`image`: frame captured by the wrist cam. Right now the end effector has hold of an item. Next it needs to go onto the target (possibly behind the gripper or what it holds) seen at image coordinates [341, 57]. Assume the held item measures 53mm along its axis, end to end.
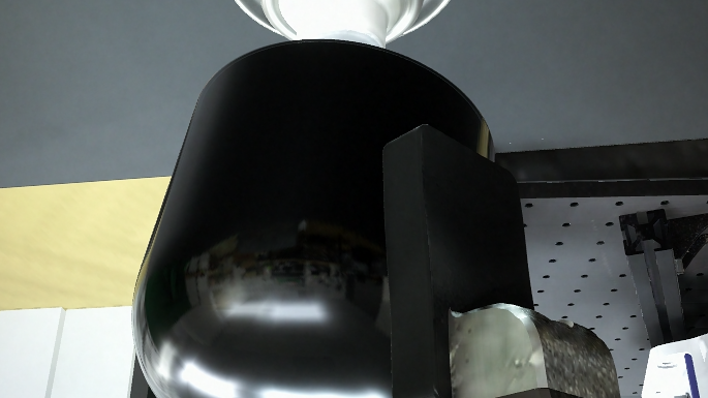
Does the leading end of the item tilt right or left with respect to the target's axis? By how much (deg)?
right, 9°
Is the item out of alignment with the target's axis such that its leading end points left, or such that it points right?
right
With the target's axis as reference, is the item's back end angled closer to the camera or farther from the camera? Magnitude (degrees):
closer, 8°
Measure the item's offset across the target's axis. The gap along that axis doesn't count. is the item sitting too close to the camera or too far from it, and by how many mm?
too close to the camera, 2 mm
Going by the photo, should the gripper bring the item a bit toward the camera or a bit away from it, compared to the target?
A bit away from the camera, 2 mm.
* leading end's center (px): [342, 152]
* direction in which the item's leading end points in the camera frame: [0.14, -0.77, 0.62]
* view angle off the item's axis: 50°
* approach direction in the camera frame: [0.00, -0.86, 0.51]
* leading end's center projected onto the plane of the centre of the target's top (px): [342, 52]
